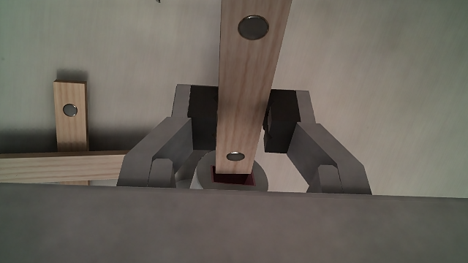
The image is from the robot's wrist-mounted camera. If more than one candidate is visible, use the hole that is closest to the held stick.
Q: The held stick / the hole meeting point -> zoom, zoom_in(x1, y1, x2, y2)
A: zoom_in(170, 50, 350, 230)
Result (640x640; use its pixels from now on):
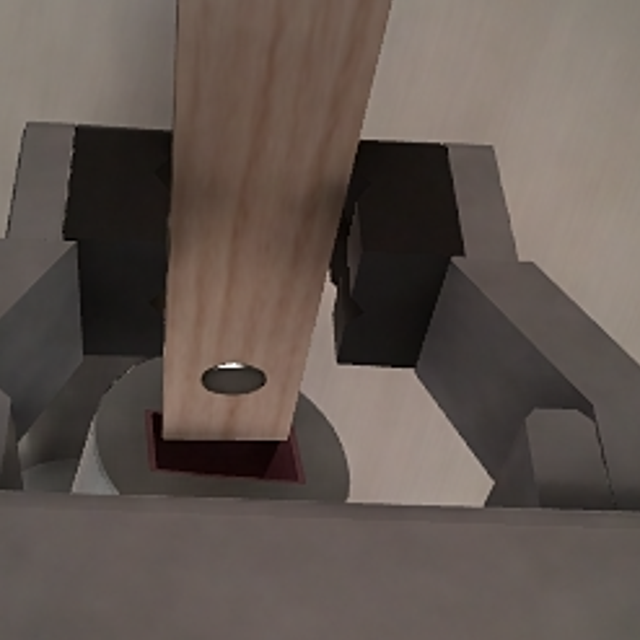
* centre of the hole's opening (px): (224, 447)
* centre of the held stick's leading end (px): (224, 417)
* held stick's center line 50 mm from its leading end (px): (251, 199)
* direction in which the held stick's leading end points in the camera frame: [-0.06, 0.55, 0.83]
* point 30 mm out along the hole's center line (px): (287, 295)
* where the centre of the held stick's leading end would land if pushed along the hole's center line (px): (213, 444)
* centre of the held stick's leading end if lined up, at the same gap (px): (236, 420)

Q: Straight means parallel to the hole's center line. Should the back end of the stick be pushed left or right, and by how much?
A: Right, 7°

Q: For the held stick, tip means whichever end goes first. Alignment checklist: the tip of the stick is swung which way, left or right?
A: right

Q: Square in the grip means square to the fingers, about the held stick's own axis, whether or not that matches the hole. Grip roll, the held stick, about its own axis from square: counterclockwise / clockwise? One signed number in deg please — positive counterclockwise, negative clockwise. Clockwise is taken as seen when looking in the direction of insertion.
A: 1

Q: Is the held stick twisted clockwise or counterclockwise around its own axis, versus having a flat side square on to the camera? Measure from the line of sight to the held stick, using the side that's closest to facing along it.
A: counterclockwise

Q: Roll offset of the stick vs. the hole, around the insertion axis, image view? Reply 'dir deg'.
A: cw 3

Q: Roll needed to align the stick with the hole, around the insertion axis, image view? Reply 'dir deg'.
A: ccw 3

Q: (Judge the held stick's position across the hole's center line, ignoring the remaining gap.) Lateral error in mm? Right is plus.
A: -2 mm

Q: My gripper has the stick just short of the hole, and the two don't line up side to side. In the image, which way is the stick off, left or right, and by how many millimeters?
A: Left, 2 mm

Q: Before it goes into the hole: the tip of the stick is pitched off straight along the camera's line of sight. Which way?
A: Away from the lens
